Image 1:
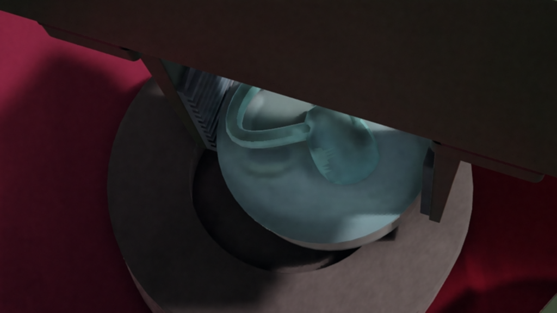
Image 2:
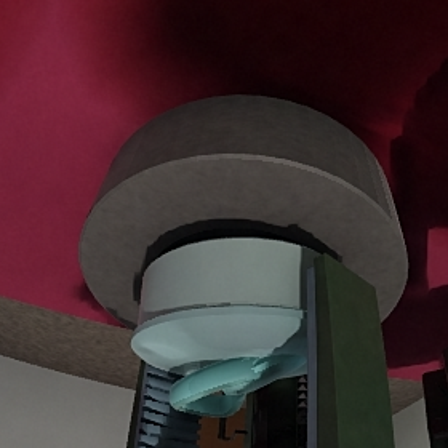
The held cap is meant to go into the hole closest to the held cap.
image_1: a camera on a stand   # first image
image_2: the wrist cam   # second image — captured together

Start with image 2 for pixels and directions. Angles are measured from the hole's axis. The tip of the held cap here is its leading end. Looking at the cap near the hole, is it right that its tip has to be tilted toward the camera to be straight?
No
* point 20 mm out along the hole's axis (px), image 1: (291, 151)
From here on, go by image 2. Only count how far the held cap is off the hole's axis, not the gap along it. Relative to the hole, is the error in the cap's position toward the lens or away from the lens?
Toward the lens
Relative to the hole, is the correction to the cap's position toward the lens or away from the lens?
Away from the lens
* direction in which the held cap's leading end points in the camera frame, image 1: [0.15, 0.26, 0.95]
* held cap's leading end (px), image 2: (242, 287)
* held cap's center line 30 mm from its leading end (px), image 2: (242, 379)
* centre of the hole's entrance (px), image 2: (240, 292)
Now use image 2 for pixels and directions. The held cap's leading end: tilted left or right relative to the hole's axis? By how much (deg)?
left, 4°
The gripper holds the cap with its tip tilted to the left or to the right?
The tip is tilted to the left.
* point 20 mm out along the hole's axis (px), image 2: (236, 341)
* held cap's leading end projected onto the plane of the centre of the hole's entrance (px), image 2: (243, 268)
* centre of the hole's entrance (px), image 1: (290, 175)
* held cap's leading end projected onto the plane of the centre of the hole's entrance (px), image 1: (330, 162)
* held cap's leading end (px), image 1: (332, 153)
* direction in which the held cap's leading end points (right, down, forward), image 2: [0.00, -0.87, 0.48]
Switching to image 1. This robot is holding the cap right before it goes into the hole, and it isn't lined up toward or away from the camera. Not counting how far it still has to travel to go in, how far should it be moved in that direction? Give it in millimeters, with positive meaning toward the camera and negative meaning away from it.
+5.9 mm
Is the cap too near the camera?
No
